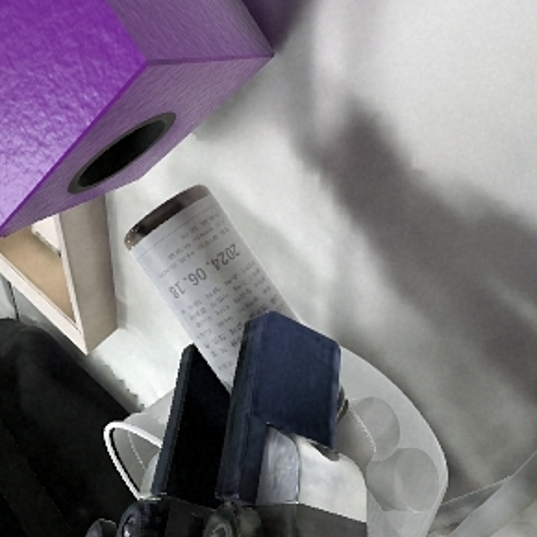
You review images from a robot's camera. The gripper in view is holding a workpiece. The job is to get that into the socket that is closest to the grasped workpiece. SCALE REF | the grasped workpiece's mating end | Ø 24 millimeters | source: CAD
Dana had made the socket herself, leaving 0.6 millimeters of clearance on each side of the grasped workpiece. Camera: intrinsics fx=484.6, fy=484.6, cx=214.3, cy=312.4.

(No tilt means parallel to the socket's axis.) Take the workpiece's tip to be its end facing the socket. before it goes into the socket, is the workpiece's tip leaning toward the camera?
no
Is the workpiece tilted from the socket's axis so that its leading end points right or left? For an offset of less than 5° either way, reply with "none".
none
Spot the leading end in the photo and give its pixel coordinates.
(162, 210)
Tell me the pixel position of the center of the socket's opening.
(122, 154)
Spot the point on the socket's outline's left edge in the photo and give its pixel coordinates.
(79, 186)
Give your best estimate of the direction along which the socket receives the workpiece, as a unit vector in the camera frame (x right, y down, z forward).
[-0.58, -0.80, -0.15]
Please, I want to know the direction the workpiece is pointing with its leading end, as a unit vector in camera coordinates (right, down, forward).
[-0.57, -0.82, -0.10]
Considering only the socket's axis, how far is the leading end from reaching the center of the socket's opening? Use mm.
15.9 mm
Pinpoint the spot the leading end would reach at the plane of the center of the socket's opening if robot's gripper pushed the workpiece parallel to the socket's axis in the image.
(121, 152)
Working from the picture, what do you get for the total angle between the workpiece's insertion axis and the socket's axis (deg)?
3
